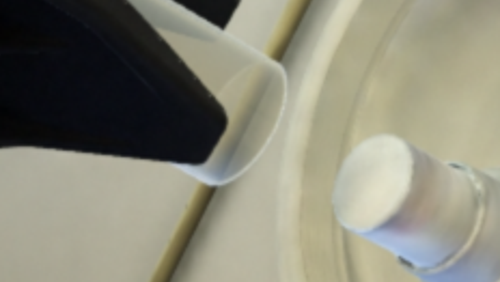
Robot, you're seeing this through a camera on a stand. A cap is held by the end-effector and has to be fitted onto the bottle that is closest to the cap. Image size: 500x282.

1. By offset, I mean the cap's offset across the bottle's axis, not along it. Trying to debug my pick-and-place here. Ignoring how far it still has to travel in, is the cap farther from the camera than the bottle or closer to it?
Farther
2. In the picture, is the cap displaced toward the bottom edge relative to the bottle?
Yes
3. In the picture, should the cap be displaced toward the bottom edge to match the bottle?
No
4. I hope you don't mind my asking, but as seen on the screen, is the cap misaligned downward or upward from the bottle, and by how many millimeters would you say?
Downward, 1.6 mm
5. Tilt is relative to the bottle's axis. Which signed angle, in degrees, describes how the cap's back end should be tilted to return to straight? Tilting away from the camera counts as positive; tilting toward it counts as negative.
-11°
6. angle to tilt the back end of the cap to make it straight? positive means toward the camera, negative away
+11°
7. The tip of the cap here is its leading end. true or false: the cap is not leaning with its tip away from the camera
true
